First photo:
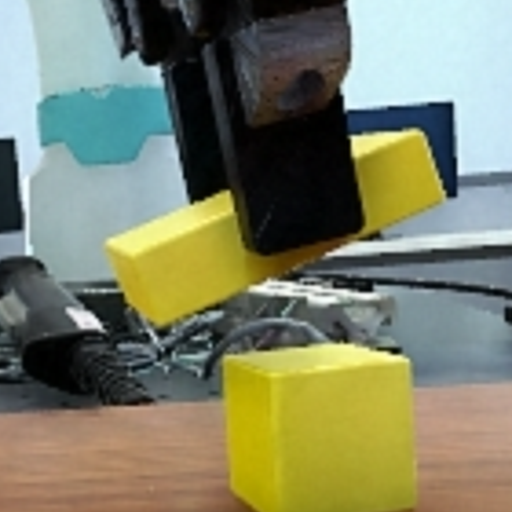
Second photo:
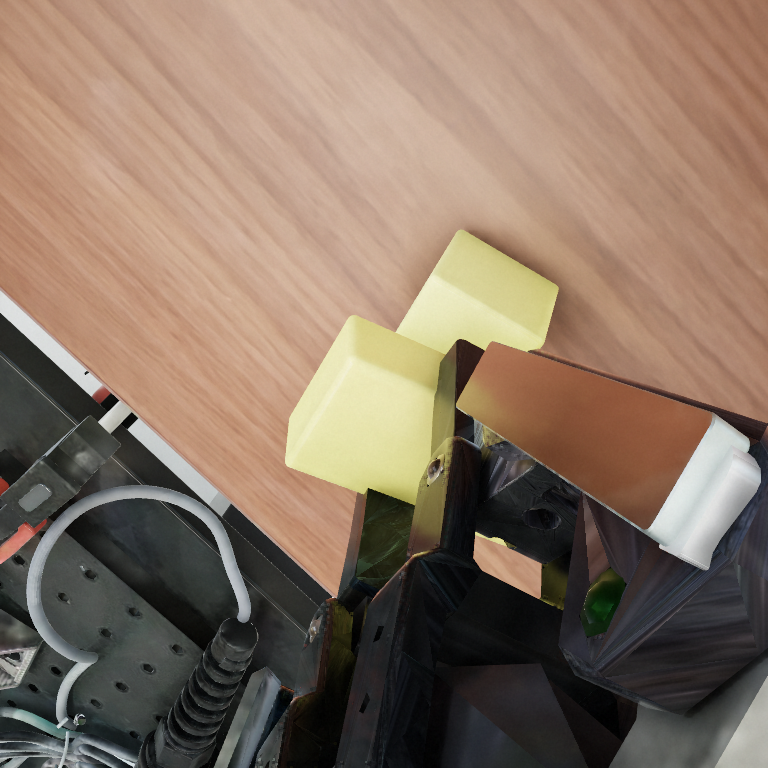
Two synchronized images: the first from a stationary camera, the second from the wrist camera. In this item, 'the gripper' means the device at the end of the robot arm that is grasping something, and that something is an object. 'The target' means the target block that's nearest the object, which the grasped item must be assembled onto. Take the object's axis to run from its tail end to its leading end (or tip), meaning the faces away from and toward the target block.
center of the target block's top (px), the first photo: x=311, y=355
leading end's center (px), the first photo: x=279, y=256
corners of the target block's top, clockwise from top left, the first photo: x=218, y=355, x=346, y=341, x=415, y=356, x=268, y=373
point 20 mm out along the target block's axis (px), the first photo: x=305, y=255
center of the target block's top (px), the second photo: x=456, y=354
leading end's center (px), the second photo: x=448, y=420
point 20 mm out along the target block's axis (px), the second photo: x=436, y=400
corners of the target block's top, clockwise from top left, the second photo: x=431, y=271, x=547, y=342, x=480, y=430, x=373, y=366
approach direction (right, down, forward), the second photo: [0.28, -0.50, 0.82]
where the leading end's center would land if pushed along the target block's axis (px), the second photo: x=467, y=373
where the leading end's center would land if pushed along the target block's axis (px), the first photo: x=285, y=356
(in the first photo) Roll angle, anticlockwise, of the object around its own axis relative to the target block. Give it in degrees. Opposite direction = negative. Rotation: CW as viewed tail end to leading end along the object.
-2
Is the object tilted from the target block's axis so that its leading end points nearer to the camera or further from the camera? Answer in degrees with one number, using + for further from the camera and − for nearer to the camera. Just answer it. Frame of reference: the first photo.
12
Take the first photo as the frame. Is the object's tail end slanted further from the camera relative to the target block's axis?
no
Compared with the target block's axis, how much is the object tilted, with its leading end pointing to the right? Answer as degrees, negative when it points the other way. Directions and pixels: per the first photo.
15
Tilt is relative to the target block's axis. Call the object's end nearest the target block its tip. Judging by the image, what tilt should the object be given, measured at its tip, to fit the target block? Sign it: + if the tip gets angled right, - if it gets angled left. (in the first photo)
-15°
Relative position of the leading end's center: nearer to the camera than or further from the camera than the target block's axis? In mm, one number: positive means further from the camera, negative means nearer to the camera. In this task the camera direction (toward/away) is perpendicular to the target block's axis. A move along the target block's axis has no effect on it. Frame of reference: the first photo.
0.7
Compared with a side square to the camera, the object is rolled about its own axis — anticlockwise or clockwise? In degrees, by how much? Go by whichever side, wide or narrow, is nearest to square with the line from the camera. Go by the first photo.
anticlockwise, 18 degrees
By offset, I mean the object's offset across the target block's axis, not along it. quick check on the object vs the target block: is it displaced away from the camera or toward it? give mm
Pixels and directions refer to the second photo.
away from the camera, 3.3 mm
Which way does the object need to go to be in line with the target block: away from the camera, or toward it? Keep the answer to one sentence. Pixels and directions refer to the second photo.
It needs to go toward the camera.
